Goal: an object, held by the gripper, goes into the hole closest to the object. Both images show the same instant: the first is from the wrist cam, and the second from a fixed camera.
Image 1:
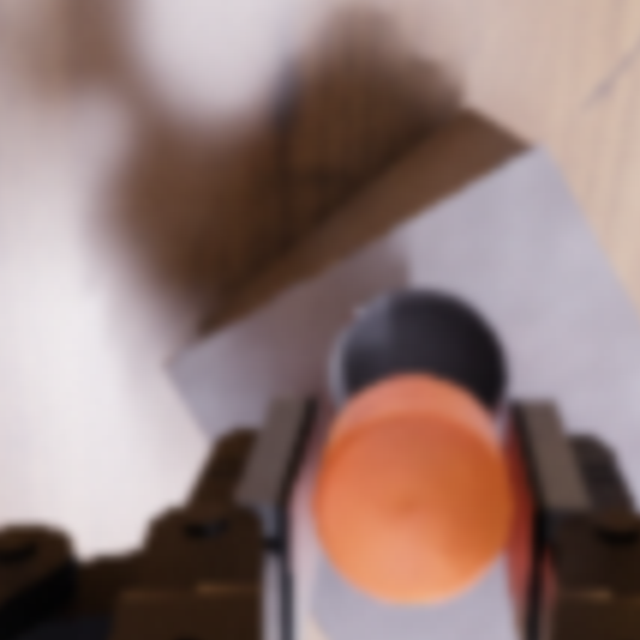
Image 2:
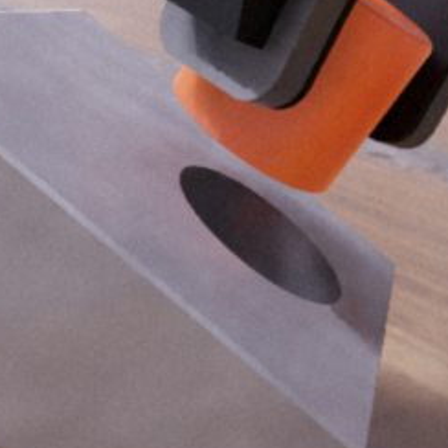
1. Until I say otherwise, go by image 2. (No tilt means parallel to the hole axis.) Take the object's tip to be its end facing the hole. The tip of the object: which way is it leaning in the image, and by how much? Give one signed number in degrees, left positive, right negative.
-2°

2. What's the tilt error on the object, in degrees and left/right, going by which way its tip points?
2° right

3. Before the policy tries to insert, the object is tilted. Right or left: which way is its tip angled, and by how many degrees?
Right, 2 degrees

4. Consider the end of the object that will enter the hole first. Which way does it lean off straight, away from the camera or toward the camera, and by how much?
Away from the camera, 3°

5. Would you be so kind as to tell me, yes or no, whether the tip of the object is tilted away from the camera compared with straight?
Yes

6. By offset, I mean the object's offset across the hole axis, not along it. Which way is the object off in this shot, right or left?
It's off to the left.

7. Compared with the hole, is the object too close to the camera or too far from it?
Too far

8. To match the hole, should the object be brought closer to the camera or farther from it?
Closer
